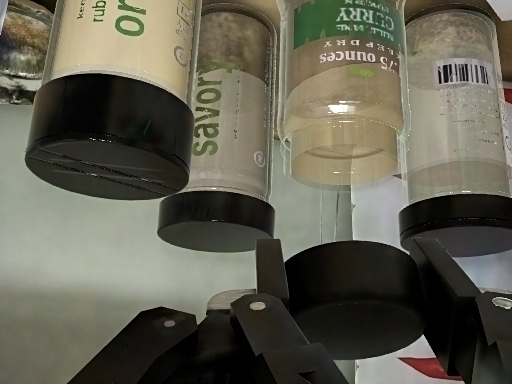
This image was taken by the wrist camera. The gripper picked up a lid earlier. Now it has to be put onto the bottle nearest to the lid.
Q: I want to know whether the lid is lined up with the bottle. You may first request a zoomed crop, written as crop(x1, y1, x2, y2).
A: crop(180, 90, 470, 380)
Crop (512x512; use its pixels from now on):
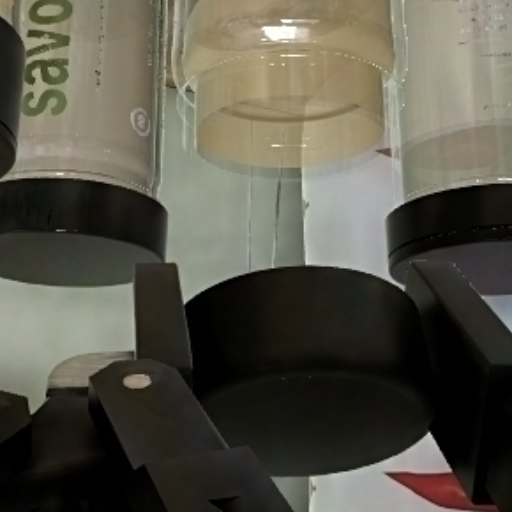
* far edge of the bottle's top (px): [289, 182]
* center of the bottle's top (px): [289, 145]
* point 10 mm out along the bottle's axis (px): [290, 199]
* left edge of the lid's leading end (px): [167, 341]
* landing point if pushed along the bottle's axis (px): [289, 144]
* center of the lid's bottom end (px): [292, 332]

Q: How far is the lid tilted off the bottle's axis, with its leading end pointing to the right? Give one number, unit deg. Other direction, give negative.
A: -5

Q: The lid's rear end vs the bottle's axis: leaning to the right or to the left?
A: right
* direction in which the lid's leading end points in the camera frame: [0.00, -0.79, 0.62]

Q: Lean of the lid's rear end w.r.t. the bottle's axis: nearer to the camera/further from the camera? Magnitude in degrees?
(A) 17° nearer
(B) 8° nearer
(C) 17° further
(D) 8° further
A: A

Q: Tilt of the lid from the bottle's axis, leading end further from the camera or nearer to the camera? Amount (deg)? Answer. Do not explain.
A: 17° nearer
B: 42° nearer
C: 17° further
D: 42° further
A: C
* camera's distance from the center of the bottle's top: 18.1 cm
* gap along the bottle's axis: 33.1 mm
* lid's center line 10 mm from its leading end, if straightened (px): [293, 394]
